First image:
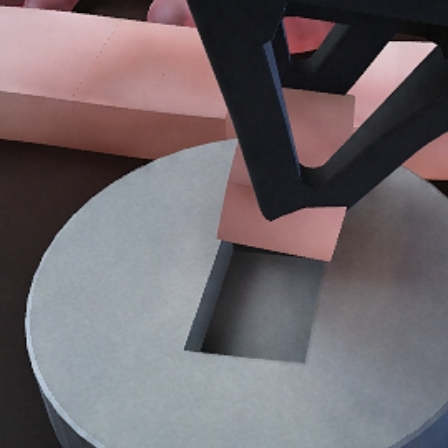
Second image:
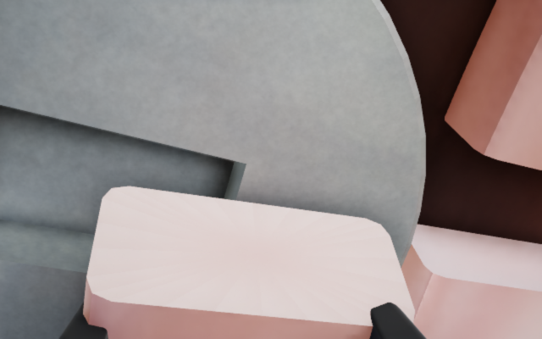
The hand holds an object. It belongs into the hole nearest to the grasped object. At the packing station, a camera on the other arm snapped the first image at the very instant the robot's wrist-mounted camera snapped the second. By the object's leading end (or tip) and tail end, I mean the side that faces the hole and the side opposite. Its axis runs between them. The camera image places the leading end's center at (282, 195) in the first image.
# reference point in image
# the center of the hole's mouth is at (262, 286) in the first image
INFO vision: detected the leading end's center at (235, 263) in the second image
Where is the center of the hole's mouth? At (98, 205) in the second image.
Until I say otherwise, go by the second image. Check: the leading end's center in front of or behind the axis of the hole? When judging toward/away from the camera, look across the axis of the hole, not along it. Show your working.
The second image: leading end at (235, 263), hole at (98, 205)
The first image: leading end at (282, 195), hole at (262, 286)
Let g be the gap along the axis, d the offset away from the second image's camera, and s the offset to the right in the second image
s ≈ 20.8 mm
In the second image it looks 2.8 mm out along the axis: 0.5 g + 0.85 d - 0.19 s = 2.8
In the first image it looks 20.1 mm out along the axis: 0.67 g - 0.11 d + 0.74 s = 20.1
Solving: g = 7.6 mm, d = 3.5 mm
Answer: Behind

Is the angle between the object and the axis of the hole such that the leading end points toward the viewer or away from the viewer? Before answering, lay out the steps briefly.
Leading end at (235, 263)
10 mm back along its center line: (237, 318)
If it were straight, that would be at (238, 305)
The difference has a component of 13.6 px away from the viewer
At about 6.09 px/mm, that's 13.6 / 6.09 = 2.2 mm
Its tail end leans asin(2.2 / 10) = 13° that way, so its leading end points toward the viewer
Answer: Toward

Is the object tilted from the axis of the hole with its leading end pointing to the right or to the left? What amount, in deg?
1° left

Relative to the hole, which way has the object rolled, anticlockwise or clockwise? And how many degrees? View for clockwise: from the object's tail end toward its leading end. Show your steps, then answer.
Across its leading end, its midline runs from (103, 250) to (356, 274)
Matched to the hole, that would run from (104, 243) to (353, 280)
So it's rolled about 4° anticlockwise
Answer: 4° anticlockwise
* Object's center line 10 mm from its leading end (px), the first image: (290, 163)
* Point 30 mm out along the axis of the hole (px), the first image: (253, 187)
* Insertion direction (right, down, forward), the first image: [-0.01, 0.71, 0.71]
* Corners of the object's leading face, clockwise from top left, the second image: (109, 183), (383, 216), (333, 324), (98, 306)
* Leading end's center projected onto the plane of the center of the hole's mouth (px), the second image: (232, 235)
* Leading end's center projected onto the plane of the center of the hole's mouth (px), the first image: (284, 219)
